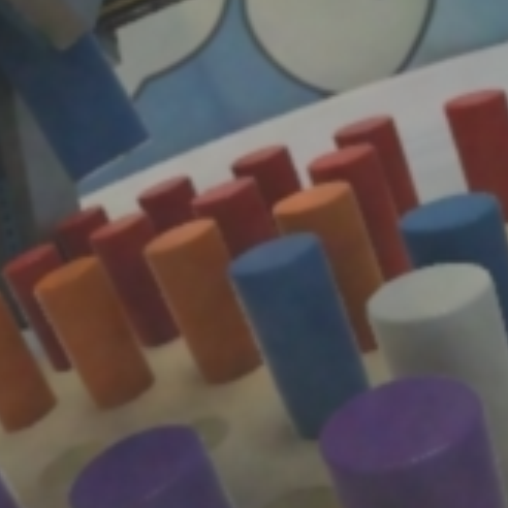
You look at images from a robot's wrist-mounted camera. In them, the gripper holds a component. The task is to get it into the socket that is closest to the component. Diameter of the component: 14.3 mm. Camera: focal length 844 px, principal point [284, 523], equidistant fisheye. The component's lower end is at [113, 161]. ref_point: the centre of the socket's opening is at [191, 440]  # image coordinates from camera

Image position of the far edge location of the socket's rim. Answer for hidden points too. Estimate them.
[185, 424]

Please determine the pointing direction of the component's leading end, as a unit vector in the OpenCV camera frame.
[0.46, 0.77, 0.43]

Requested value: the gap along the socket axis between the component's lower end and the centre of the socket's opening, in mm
49 mm

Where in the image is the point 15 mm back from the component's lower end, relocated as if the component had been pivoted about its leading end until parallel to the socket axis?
[74, 75]

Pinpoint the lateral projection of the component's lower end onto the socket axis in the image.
[68, 184]

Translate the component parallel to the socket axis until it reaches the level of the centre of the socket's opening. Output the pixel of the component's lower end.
[229, 417]

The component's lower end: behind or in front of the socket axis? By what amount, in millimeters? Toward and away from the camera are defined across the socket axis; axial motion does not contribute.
behind, 2 mm

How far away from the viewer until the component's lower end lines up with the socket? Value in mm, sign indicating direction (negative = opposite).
-2

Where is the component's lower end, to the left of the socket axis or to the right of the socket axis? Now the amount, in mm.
right, 8 mm

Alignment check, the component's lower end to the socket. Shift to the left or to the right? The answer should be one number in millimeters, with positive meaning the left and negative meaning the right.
8

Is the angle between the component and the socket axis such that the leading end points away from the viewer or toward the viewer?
toward

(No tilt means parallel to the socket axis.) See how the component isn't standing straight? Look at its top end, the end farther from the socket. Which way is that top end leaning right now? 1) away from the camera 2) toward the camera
1

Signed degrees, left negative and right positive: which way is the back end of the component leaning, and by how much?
-6°

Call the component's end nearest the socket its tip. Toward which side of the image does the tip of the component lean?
Right
